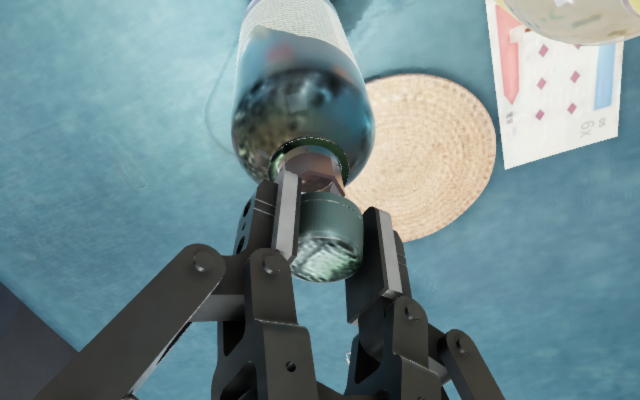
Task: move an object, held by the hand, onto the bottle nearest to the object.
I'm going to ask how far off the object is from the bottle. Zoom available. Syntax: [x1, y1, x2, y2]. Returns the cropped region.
[230, 140, 390, 300]
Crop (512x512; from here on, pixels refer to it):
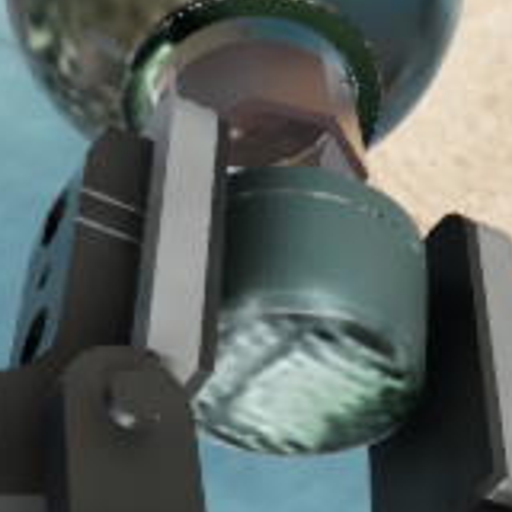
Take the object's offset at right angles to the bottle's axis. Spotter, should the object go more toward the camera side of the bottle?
Yes
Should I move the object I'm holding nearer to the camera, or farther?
I should move it nearer.
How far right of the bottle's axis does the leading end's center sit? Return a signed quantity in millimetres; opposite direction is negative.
2
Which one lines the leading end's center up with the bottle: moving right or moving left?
Left
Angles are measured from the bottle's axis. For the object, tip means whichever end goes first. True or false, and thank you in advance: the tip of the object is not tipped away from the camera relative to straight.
True
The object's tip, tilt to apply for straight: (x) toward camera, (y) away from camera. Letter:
y
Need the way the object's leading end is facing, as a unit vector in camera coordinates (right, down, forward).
[0.06, -0.75, 0.66]
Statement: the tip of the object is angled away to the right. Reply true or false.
true
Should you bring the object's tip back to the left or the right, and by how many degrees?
The left, 10°
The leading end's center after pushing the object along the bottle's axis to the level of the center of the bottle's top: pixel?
(288, 211)
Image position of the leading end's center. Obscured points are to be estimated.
(294, 251)
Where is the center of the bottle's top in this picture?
(263, 187)
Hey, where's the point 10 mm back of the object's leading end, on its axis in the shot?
(288, 324)
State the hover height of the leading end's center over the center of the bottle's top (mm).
8
